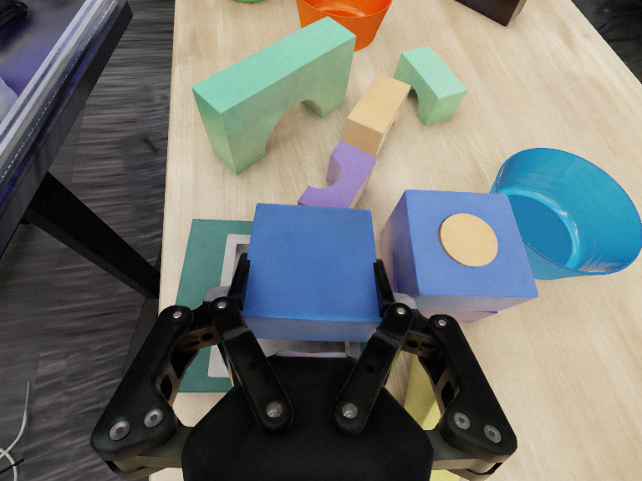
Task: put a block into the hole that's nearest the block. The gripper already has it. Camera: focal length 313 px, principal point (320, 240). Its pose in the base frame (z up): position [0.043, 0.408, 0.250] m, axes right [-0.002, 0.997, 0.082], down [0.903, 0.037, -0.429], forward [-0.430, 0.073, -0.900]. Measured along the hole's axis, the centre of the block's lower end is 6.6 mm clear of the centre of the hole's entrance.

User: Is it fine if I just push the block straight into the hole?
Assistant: No. Tilt the block's rear end 10° nearer to the camera, pivoting on its bottom. Move the block 12.9 mm to the left and 9.8 mm nearer to the camera. Then guide it straight in.

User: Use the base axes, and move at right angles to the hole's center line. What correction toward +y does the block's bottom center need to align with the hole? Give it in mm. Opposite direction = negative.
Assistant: -13.2

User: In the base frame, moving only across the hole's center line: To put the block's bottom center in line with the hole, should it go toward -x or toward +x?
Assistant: +x

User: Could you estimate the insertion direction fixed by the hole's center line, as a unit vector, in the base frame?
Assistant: [0.00, 0.00, -1.00]

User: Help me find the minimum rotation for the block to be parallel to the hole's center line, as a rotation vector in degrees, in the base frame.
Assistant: [0, 10, 0]

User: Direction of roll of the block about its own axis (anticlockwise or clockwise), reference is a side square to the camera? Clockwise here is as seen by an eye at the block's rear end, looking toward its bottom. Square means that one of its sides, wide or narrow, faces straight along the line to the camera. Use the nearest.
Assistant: anticlockwise
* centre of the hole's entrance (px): (289, 300)
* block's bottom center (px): (309, 284)
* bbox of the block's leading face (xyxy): [245, 235, 368, 343]
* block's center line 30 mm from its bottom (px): (312, 261)
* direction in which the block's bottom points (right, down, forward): [-0.08, 0.57, 0.82]
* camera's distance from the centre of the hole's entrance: 21.7 cm
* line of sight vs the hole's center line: 15°
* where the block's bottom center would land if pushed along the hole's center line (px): (309, 287)
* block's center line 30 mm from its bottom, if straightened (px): (312, 269)
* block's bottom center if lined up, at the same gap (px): (289, 297)
